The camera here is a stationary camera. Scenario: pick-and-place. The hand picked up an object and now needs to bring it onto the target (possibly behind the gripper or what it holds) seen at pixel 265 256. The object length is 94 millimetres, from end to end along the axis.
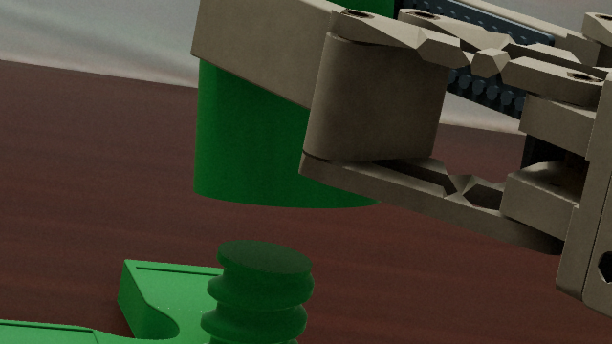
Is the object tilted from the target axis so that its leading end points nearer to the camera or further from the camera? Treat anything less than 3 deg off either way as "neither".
nearer
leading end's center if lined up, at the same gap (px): (278, 190)
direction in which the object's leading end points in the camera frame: [-0.06, 0.99, 0.12]
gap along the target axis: 0.0155 m
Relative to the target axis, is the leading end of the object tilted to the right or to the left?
right
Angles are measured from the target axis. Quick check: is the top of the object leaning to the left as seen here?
Yes.
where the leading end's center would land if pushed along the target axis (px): (274, 259)
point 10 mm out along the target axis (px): (273, 214)
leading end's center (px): (287, 194)
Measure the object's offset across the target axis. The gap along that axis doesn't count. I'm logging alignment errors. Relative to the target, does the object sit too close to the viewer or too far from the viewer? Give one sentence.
It sits too close to the viewer.
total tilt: 12 deg
